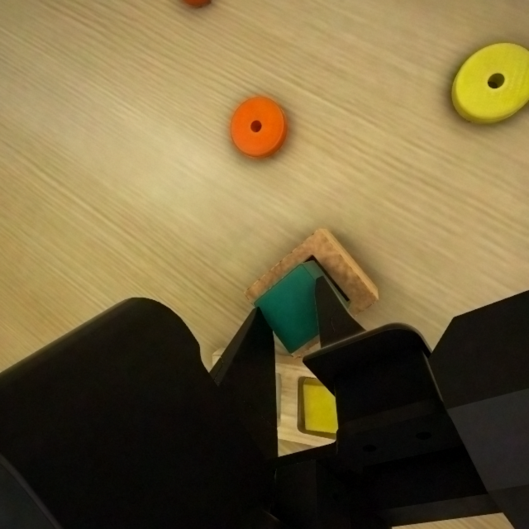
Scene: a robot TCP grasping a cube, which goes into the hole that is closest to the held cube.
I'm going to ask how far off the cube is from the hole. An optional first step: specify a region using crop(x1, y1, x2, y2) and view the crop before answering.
crop(230, 200, 410, 380)
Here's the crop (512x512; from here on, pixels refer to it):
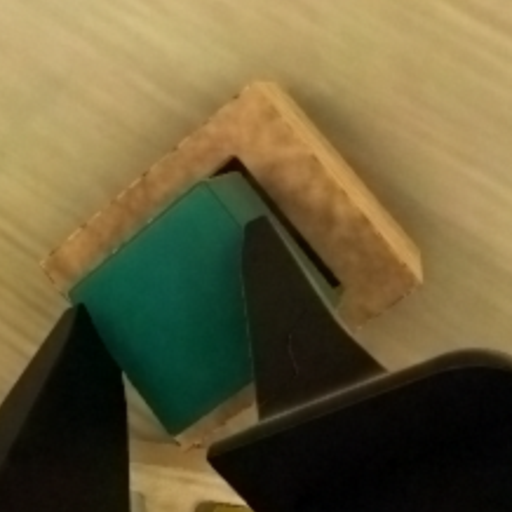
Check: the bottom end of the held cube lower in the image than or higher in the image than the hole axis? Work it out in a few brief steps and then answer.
Leading end at [224, 286], hole at [219, 275]
Gap along the axis ≈ 2.8 mm
Pushed straight in, it lands at [226, 283]
Its miss has a component of 7.0 px down in the image
Scale that way ≈ 4.97 px/mm
Offset = 7.0 / 4.97 = 1.4 mm
Answer: lower
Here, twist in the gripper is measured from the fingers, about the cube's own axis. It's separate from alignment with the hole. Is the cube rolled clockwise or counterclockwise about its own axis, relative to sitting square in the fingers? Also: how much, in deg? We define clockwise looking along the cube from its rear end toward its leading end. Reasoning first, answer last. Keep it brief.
Across its leading end, its midline runs from [174, 221] to [276, 352]
Square in the fingers, that would run from [188, 212] to [261, 361]
So it's rolled about 12° counterclockwise
Answer: 12 degrees counterclockwise
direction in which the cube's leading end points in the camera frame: [0.39, -0.08, 0.92]
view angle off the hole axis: 16 degrees
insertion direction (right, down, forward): [0.31, -0.10, 0.95]
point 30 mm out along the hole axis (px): [185, 310]
